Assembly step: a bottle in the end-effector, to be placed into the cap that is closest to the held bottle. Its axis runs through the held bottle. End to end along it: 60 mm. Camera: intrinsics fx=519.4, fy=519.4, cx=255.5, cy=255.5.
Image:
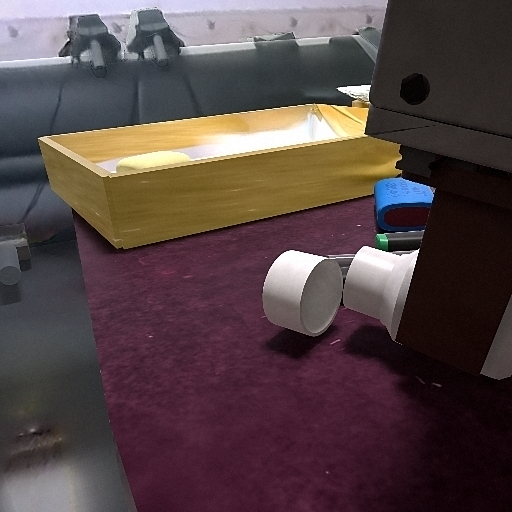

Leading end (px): (357, 277)
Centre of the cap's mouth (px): (322, 297)
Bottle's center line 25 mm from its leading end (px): (421, 298)
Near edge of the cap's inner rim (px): (304, 294)
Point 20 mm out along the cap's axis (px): (370, 310)
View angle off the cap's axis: 61 degrees
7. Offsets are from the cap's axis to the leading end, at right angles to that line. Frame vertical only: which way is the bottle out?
Toward the top
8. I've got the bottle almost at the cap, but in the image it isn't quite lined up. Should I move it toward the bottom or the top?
bottom
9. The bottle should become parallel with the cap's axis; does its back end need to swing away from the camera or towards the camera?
Towards
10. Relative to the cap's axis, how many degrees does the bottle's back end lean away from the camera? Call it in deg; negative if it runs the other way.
9
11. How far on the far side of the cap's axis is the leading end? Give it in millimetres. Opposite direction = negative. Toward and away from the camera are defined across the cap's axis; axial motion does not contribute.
7.9
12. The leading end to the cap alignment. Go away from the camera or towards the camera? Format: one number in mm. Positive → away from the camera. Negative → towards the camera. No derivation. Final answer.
-7.9
